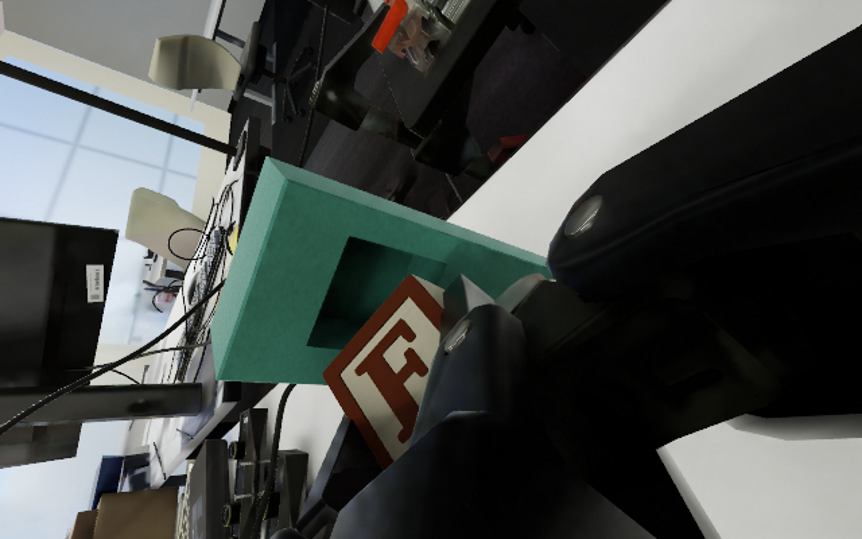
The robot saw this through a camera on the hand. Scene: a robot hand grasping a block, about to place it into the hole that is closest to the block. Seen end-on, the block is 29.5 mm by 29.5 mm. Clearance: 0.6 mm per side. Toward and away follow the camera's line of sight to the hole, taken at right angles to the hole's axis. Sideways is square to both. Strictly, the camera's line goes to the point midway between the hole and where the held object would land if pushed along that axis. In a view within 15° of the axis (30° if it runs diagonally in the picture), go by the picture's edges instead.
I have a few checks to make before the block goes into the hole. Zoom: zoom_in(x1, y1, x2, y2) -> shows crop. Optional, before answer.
zoom_in(210, 150, 500, 440)
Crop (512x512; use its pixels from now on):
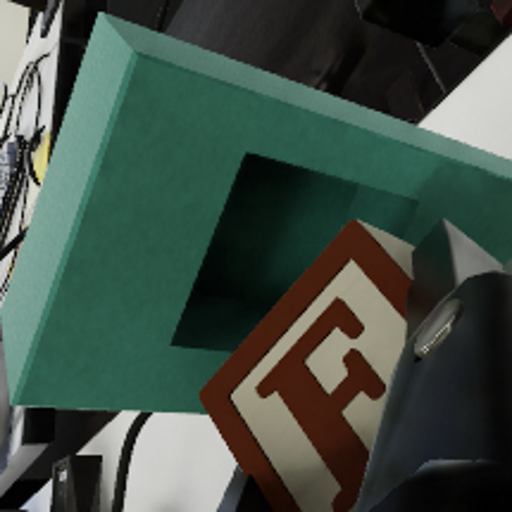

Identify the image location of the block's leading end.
(338, 322)

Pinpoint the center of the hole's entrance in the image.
(301, 269)

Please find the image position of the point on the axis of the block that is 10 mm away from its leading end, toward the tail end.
(381, 377)

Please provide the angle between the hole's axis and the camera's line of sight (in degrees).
37

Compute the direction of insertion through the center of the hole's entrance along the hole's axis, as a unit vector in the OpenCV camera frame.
[-0.48, -0.41, 0.78]

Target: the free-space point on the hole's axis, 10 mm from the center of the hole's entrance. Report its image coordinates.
(328, 302)

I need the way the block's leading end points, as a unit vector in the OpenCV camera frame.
[-0.59, -0.62, 0.52]

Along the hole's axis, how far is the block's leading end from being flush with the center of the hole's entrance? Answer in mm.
14.5 mm

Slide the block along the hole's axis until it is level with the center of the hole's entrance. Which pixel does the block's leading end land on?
(298, 272)

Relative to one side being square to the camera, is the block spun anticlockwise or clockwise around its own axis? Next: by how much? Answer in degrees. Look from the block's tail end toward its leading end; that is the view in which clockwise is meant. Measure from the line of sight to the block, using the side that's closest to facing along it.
20 degrees anticlockwise

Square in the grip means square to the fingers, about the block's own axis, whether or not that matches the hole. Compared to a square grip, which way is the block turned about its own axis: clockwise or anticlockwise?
clockwise

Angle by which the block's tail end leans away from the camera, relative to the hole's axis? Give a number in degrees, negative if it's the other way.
20

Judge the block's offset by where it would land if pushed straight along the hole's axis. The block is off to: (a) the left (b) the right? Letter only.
a

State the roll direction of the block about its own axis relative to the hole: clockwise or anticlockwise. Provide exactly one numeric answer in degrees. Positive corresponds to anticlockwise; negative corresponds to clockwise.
-15

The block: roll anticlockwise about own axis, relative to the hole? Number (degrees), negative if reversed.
-15
